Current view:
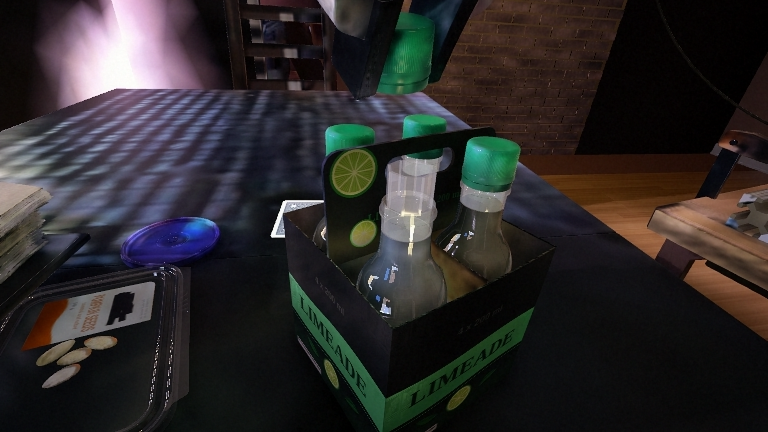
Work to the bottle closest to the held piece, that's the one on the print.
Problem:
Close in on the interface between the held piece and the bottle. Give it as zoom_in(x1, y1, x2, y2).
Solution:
zoom_in(280, 0, 540, 260)
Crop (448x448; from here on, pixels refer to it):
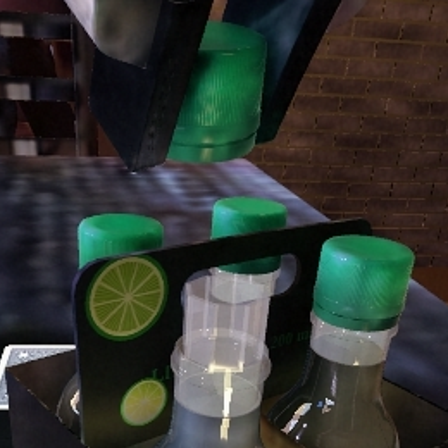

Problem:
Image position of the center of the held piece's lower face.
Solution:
(197, 139)

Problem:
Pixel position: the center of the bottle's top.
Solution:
(226, 290)

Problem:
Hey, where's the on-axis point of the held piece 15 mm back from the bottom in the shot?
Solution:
(201, 65)

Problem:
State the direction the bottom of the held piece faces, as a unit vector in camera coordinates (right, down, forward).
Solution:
[-0.04, 0.73, 0.68]

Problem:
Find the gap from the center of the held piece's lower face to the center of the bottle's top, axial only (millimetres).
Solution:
33.4 mm

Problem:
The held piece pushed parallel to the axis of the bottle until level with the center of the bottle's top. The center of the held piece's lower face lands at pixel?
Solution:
(189, 282)

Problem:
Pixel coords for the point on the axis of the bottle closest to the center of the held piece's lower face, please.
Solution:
(239, 144)

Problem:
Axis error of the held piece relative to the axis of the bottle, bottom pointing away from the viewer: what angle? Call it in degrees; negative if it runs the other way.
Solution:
13

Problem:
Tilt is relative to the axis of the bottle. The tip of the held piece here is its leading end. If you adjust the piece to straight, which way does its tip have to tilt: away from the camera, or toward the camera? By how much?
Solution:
Toward the camera, 13 degrees

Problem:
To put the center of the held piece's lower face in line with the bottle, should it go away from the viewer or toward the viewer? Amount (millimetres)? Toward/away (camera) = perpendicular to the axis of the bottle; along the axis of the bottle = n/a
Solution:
Toward, 3.5 mm

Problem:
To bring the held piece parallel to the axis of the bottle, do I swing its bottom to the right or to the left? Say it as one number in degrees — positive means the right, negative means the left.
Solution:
1
